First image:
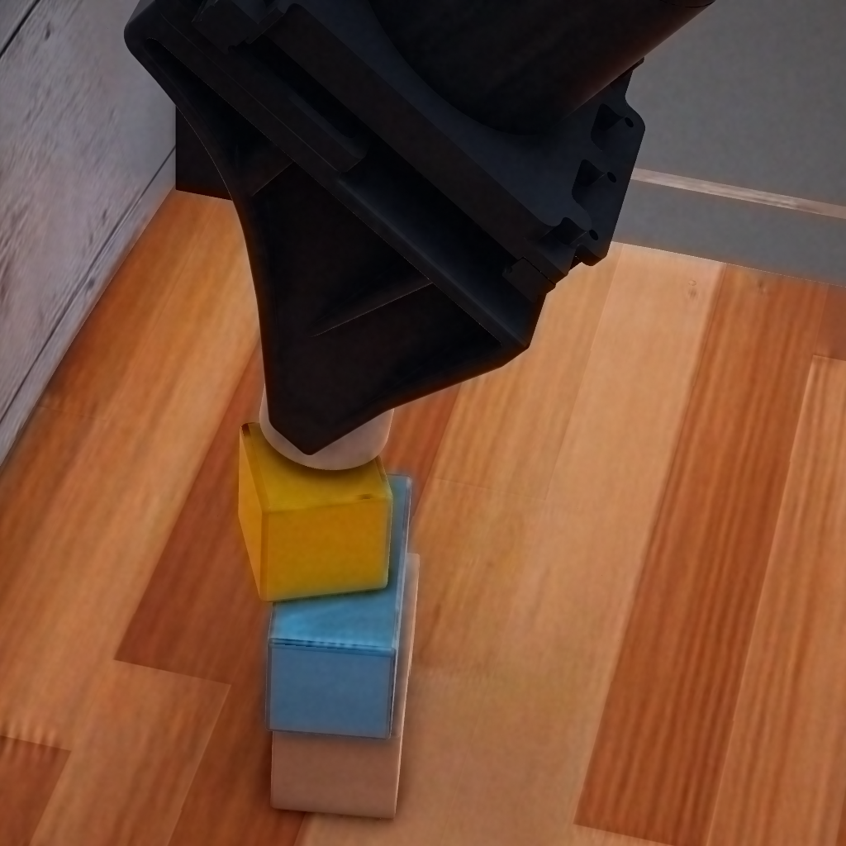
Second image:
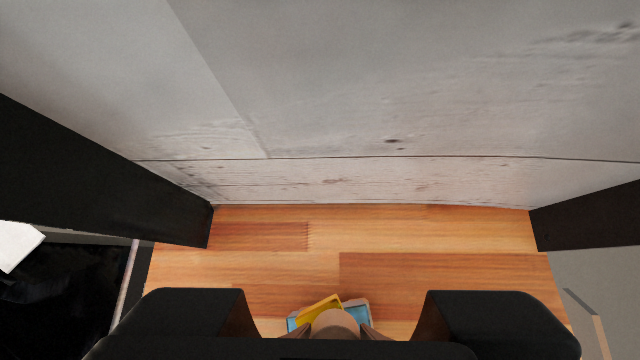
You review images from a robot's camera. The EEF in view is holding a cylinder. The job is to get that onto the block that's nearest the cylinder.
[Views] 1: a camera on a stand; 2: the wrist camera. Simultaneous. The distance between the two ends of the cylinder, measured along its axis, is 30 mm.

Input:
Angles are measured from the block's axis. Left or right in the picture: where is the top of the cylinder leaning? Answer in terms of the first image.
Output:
Right
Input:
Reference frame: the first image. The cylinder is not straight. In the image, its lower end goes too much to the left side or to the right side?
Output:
left
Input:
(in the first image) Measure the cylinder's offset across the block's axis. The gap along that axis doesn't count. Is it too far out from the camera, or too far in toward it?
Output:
Too far out from the camera, 6 mm.
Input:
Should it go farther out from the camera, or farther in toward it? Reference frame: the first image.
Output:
Farther in toward the camera, 6 mm.
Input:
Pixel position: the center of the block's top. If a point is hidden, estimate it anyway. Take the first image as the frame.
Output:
(315, 457)
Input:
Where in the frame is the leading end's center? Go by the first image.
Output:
(323, 426)
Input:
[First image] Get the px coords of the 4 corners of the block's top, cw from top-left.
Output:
(239, 420), (366, 407), (394, 495), (263, 509)
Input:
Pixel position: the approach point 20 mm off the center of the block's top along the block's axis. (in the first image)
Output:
(318, 389)
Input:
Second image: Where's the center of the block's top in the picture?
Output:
(325, 332)
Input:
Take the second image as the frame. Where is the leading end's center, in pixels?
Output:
(335, 334)
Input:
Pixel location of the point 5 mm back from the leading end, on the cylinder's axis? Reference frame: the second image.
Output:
(335, 337)
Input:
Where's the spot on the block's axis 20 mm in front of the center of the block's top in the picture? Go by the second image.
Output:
(324, 341)
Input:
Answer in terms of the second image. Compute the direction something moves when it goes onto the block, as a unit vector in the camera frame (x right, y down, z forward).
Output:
[0.06, 0.32, 0.95]
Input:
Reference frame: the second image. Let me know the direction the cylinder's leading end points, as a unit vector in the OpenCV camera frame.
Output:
[0.06, 0.20, 0.98]
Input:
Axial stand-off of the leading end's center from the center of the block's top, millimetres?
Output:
4 mm
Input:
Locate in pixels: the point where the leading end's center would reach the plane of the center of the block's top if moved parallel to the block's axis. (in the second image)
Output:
(335, 332)
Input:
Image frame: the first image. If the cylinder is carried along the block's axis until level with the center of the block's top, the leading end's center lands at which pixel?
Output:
(322, 440)
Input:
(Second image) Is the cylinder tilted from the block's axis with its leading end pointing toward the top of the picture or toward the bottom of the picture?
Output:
Up
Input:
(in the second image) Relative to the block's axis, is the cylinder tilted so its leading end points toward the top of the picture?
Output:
Yes
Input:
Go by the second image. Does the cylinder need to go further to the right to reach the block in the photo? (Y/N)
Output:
N
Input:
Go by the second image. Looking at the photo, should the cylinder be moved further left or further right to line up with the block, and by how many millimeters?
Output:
Further left, 6 mm
